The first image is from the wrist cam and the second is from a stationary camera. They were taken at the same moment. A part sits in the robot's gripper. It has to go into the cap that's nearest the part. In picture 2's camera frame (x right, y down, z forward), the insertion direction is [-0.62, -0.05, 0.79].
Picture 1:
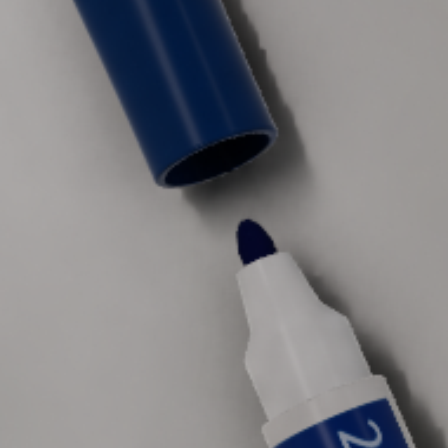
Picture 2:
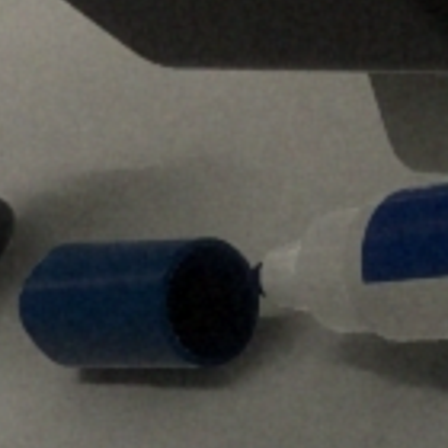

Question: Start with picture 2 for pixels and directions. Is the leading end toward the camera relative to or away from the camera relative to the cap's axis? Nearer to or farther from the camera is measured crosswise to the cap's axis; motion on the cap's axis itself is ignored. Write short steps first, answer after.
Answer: Picture 2: leading end at (250, 280), cap at (211, 302)
Picture 1: leading end at (243, 219), cap at (217, 159)
Let g be the gap along the axis, d the offset away from picture 2's camera, and s the offset downward in picture 2
s ≈ -2.6 mm
In picture 2 it looks 4.6 mm out along the axis: 0.63 g + 0.78 d + 0.01 s = 4.6
In picture 1 it looks 7.7 mm out along the axis: 0.97 g + 0.11 d + 0.24 s = 7.7
Solving: g = 8.7 mm, d = -1.1 mm
=> Toward
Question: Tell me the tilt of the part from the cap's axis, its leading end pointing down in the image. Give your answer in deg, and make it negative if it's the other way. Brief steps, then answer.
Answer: Leading end at (250, 280)
20 mm back along its center line: (368, 269)
If it were straight, that would be at (371, 275)
The difference has a component of 6.7 px up in the image
At about 9.41 px/mm, that's 6.7 / 9.41 = 0.7 mm
Its back end leans asin(0.7 / 20) = 2° that way, so its leading end points down in the image
=> 2
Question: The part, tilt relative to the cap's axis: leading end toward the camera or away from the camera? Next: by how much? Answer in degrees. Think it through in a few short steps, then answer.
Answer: If it were straight, the part would be seen about 41° from end-on
It's seen about 39° from end-on
Its back end leans 41 - 39 = 2° toward the camera, so its leading end points away from the camera
=> Away, 2°
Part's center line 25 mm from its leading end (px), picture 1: (326, 410)
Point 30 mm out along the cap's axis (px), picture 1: (315, 383)
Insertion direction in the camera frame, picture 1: [-0.41, -0.91, 0.11]
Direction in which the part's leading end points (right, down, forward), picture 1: [-0.40, -0.90, 0.15]
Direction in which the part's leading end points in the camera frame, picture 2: [-0.60, -0.02, 0.80]
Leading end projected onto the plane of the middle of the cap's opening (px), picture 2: (203, 282)
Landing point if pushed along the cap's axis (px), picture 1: (215, 154)
